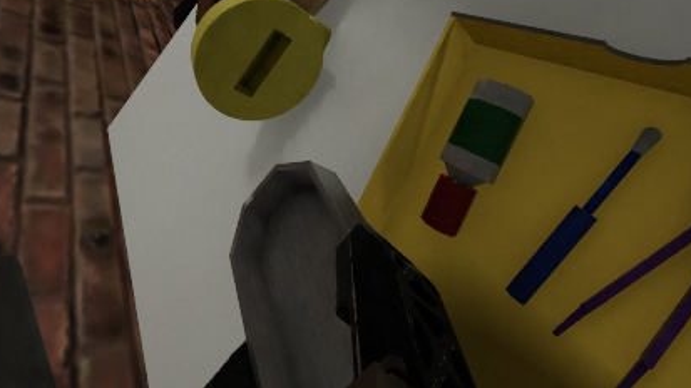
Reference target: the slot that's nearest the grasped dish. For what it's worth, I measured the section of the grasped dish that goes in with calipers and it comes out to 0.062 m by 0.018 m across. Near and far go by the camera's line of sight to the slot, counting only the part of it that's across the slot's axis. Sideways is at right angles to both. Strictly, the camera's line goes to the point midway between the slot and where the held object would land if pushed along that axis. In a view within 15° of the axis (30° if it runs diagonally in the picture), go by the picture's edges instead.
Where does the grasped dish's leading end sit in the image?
(272, 189)
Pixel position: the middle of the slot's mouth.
(262, 64)
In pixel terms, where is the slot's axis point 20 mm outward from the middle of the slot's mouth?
(269, 74)
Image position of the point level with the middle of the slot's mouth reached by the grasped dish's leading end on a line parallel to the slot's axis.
(223, 71)
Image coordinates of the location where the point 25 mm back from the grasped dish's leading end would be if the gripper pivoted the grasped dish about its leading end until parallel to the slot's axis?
(288, 227)
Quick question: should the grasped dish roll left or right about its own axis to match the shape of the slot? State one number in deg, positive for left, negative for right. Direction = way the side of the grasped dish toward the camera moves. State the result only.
2
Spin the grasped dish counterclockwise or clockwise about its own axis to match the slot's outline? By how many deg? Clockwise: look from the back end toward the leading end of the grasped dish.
2° counterclockwise
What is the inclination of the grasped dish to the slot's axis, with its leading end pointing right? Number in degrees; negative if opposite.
1
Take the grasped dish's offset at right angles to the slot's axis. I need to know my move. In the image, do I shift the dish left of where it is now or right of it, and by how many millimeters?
Right of it, 32 mm
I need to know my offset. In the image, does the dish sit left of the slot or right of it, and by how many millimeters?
Left of it, 32 mm
